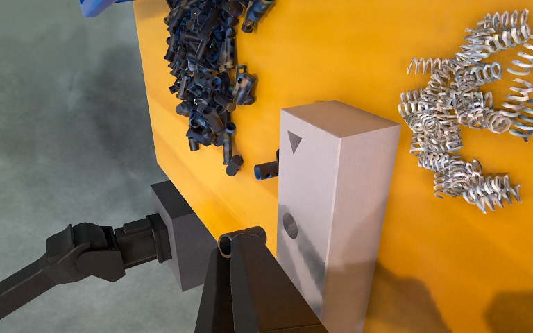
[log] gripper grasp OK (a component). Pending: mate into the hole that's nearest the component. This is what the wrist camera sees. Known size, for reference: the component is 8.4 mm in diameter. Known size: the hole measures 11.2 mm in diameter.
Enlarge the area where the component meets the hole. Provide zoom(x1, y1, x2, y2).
zoom(170, 160, 310, 300)
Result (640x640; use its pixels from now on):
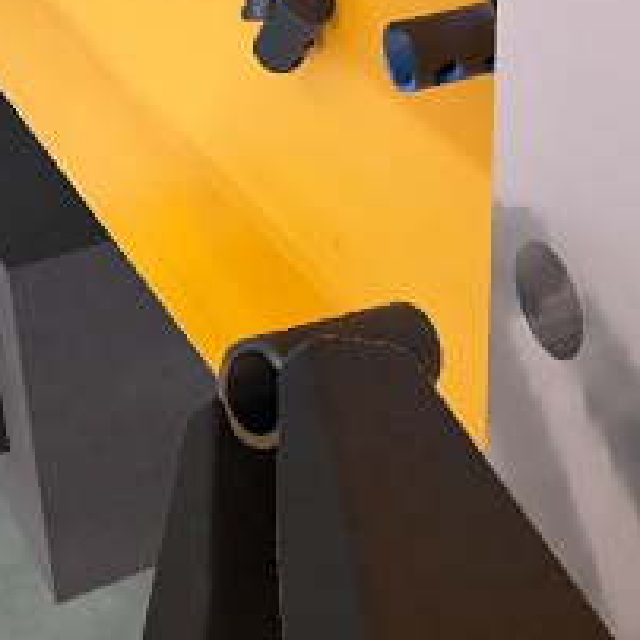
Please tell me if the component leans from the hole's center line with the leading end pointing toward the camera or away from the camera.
away
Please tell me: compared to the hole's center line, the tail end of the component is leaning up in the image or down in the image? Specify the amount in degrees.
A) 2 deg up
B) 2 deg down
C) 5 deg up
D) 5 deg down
A
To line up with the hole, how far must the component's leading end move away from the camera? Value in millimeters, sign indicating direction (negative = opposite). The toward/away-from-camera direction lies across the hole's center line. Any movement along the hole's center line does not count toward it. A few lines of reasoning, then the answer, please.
Leading end at (407, 350), hole at (547, 300)
Gap along the axis ≈ 15.7 mm
Pushed straight in, it lands at (559, 297)
Its miss has a component of 12.3 px toward the camera
Scale that way ≈ 5.17 px/mm
Offset = 12.3 / 5.17 = 2.4 mm
Answer: +2.4
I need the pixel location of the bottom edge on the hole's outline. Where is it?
(568, 360)
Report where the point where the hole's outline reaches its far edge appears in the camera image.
(521, 309)
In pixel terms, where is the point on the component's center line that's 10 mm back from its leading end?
(326, 372)
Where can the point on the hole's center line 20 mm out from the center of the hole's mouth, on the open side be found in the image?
(352, 367)
